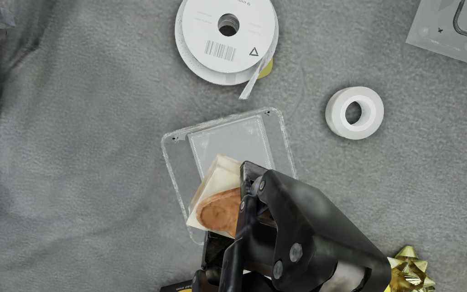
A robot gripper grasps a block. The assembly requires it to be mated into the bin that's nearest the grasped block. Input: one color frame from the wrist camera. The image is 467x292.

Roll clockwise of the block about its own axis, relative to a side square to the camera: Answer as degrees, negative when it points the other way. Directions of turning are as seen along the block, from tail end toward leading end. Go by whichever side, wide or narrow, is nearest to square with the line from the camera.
+29
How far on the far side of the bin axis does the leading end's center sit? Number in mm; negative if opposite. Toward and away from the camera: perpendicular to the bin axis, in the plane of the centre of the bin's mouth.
+1
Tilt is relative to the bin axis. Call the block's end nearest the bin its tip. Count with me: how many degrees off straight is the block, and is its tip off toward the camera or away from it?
20 degrees, toward the camera.
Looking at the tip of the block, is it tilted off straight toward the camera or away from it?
Toward
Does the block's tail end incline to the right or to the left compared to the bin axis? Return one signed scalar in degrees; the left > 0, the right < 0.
0
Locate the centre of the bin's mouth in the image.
[234, 178]
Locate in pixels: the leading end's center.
[235, 193]
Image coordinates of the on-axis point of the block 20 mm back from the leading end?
[236, 212]
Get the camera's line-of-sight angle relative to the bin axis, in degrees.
16°
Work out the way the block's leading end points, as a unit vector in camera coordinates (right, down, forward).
[-0.04, -0.49, 0.87]
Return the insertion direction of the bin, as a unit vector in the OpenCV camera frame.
[-0.02, -0.16, 0.99]
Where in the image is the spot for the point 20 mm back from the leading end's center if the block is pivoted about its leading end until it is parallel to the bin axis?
[235, 203]
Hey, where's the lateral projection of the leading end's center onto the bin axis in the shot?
[235, 191]
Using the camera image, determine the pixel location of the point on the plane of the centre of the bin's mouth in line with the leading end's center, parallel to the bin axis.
[234, 180]
